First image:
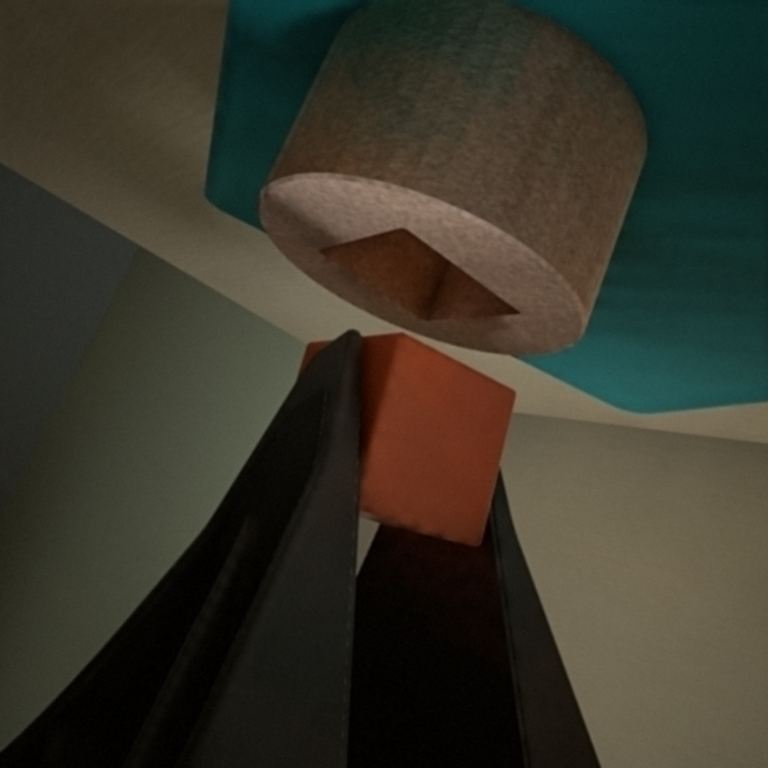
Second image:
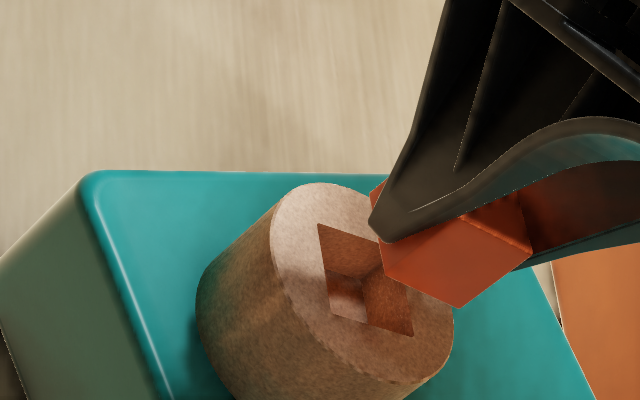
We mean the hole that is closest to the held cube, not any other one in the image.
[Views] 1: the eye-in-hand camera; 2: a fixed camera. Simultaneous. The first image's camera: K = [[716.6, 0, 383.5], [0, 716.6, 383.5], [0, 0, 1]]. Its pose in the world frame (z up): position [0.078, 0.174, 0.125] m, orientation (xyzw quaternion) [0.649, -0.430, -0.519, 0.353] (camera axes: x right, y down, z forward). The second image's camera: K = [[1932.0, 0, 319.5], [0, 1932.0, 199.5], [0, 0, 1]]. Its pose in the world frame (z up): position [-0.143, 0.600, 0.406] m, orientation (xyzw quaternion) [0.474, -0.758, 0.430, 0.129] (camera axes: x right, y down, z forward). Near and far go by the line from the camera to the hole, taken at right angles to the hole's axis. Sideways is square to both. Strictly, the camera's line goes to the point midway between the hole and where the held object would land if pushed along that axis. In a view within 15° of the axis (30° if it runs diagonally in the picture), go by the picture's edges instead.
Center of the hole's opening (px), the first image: [415, 280]
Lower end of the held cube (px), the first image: [410, 364]
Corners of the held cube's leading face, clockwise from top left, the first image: [306, 340], [402, 329], [519, 390], [415, 391]
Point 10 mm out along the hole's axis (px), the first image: [396, 327]
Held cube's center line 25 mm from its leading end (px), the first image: [374, 493]
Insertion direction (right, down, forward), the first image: [0.37, -0.90, 0.21]
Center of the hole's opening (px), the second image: [365, 280]
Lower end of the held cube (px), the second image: [412, 251]
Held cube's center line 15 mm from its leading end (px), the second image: [450, 222]
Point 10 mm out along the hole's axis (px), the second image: [387, 262]
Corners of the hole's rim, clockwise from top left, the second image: [316, 222], [397, 249], [414, 338], [331, 313]
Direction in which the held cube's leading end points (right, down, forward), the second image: [-0.66, 0.55, 0.51]
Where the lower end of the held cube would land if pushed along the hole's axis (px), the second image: [378, 279]
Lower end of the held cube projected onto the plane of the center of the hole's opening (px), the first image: [439, 293]
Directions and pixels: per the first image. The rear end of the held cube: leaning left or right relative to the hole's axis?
Right
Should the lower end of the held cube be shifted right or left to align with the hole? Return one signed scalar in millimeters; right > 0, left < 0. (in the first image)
-5
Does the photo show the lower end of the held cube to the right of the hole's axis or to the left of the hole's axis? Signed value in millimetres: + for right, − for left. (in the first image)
+5
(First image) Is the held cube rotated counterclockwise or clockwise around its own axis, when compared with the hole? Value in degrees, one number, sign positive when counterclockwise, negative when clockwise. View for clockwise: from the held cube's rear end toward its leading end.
-3
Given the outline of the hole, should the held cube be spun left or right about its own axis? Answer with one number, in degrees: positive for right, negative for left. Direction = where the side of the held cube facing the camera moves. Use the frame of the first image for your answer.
-3
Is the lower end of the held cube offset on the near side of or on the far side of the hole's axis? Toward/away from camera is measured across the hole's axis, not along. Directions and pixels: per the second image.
Far side
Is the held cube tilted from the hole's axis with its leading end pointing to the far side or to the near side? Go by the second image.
Near side
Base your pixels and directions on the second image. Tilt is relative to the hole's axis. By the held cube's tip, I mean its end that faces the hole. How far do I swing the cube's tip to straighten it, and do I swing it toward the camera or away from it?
6°, away from the camera
